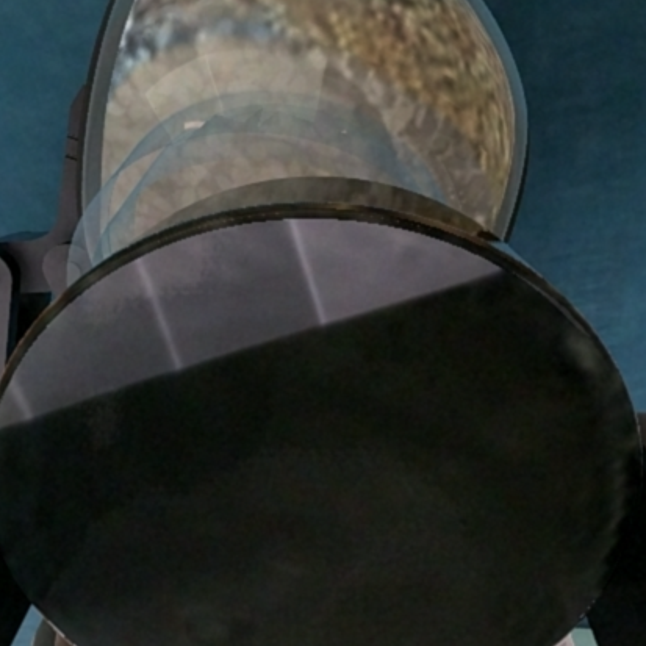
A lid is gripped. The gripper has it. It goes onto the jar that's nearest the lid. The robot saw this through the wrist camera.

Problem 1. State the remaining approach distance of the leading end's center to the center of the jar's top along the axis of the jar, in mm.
20 mm
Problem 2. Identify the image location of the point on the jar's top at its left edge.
(67,308)
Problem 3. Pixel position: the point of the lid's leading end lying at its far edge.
(297,616)
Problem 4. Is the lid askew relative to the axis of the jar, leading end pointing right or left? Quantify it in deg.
1° right
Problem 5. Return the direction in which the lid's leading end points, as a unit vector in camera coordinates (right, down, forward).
[-0.03, -0.44, 0.90]
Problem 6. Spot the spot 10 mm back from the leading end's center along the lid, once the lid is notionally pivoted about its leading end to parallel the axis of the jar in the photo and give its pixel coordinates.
(321,508)
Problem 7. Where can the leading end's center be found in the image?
(325,441)
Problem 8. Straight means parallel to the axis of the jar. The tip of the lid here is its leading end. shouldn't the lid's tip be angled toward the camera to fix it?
yes
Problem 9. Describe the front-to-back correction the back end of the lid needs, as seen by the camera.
Leaning away from the camera
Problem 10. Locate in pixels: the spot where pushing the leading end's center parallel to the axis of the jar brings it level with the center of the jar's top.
(331,344)
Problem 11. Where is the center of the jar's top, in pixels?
(274,334)
